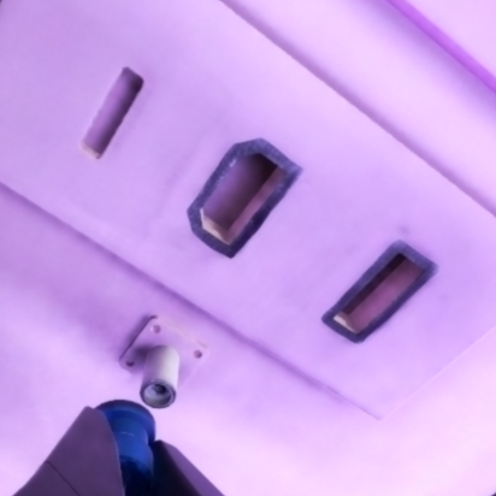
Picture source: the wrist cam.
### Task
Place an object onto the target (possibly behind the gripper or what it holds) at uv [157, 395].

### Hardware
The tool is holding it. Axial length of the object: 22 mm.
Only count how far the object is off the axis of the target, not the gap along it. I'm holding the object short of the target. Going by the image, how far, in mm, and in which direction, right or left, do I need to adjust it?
6.5 mm, right
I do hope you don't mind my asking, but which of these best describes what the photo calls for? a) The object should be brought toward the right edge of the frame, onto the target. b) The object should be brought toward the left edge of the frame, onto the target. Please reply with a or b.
a
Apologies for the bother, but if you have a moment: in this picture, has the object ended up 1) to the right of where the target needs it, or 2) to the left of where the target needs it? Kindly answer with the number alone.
2
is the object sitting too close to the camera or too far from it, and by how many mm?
too close to the camera, 3.8 mm
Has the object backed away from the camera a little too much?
No
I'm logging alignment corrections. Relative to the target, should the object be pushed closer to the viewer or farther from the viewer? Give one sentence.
It should be pushed farther from the viewer.
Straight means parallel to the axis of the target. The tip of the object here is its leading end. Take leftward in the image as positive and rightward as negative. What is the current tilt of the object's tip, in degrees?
6°
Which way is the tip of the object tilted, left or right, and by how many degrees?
Left, 6 degrees
